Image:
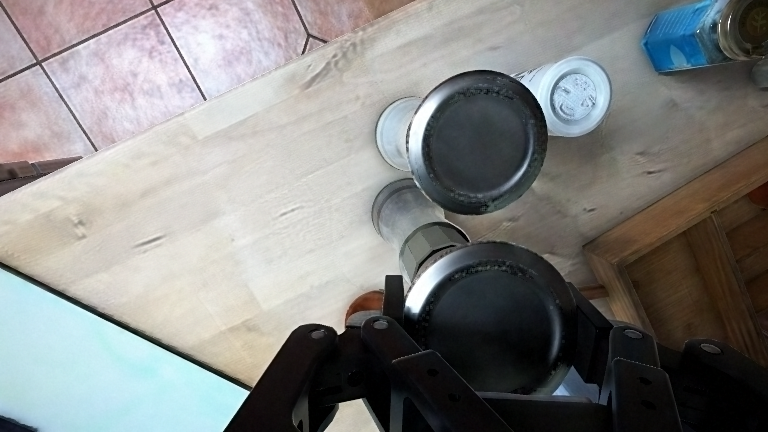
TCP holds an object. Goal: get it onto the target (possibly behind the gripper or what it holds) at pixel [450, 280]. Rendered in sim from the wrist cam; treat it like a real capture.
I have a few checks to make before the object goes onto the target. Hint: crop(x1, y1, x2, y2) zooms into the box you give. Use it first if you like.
crop(340, 152, 620, 432)
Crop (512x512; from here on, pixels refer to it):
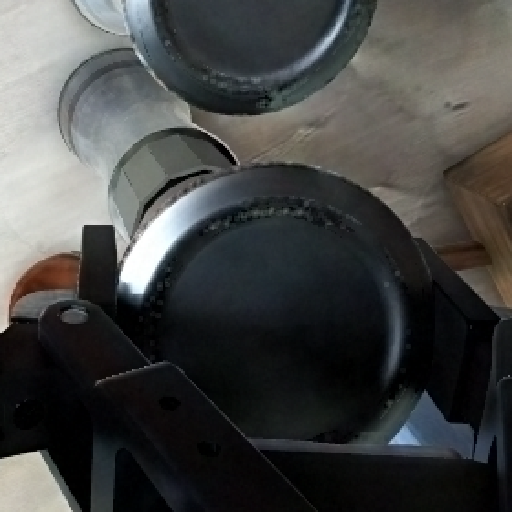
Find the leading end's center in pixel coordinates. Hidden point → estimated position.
[219, 261]
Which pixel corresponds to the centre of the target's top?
[202, 234]
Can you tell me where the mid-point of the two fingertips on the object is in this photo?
[242, 258]
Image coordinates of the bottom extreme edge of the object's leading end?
[218, 350]
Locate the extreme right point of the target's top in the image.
[273, 232]
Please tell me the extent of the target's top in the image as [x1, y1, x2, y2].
[132, 167, 271, 299]
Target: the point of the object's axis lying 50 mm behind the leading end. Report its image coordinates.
[263, 315]
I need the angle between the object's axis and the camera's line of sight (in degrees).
16°
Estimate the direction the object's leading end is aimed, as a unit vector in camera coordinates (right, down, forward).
[0.01, -0.03, 1.00]
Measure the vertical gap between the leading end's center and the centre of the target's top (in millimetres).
17.2 mm
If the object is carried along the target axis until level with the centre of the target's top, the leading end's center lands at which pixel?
[203, 236]
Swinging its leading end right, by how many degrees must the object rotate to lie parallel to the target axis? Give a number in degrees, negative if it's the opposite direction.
-6
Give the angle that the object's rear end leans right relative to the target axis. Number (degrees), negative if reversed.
-6
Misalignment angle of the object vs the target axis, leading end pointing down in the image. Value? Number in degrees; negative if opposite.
12
